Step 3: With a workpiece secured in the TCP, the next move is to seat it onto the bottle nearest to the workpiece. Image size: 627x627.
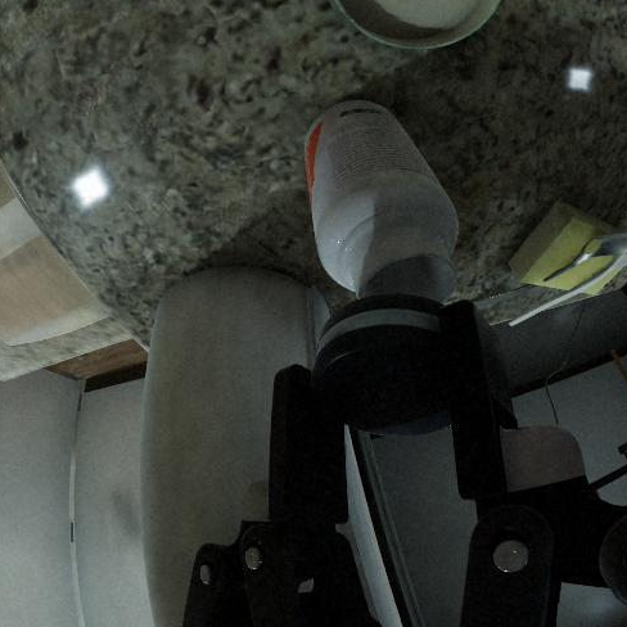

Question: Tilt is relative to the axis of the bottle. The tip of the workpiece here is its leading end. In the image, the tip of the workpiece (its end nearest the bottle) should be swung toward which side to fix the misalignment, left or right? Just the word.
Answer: left

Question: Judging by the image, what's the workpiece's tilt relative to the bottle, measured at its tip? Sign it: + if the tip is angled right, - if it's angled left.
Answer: 14°

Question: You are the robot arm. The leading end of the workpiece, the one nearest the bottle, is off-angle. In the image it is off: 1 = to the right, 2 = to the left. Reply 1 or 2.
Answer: 1

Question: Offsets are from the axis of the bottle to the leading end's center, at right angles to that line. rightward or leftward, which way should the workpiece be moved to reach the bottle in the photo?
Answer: rightward

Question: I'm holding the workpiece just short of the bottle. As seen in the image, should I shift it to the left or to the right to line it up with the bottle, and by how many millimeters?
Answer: To the right, 8.5 mm

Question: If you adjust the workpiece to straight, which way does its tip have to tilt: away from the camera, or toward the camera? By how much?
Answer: Toward the camera, 15 degrees

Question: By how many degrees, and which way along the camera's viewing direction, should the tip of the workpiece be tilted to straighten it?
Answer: 15° toward the camera

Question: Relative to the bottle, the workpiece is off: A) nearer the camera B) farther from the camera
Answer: A

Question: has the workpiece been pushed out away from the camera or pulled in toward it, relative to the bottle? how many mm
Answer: pulled in toward the camera, 6.1 mm

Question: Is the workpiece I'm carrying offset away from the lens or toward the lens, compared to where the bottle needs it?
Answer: It's offset toward the lens.
